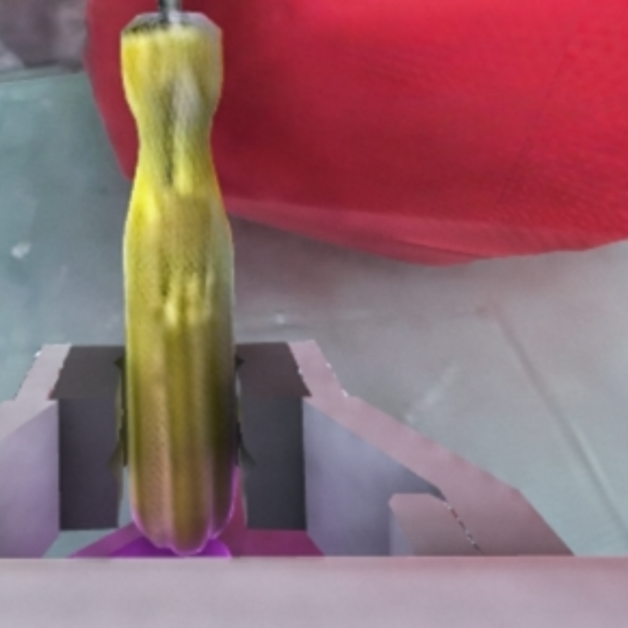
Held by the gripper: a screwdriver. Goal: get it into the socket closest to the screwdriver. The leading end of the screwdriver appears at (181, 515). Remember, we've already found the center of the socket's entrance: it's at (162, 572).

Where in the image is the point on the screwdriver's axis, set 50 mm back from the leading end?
(174, 216)

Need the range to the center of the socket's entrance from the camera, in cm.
10.3 cm

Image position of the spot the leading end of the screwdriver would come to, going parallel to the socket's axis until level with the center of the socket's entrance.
(184, 544)

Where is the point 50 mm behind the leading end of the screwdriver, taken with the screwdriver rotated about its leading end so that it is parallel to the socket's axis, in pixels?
(150, 207)

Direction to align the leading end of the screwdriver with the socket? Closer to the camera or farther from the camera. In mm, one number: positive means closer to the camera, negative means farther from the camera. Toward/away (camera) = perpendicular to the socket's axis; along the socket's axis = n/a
6

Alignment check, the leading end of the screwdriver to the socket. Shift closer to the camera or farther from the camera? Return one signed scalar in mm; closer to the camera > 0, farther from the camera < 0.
6

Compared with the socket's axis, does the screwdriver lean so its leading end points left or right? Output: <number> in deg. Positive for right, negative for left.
-4

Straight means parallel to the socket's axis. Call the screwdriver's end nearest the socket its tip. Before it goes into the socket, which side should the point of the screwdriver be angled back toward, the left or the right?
It should be angled back toward the right.

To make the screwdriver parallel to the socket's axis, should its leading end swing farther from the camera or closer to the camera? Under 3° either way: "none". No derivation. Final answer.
closer

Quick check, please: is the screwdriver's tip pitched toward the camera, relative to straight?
No

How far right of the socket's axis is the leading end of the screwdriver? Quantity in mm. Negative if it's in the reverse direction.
4
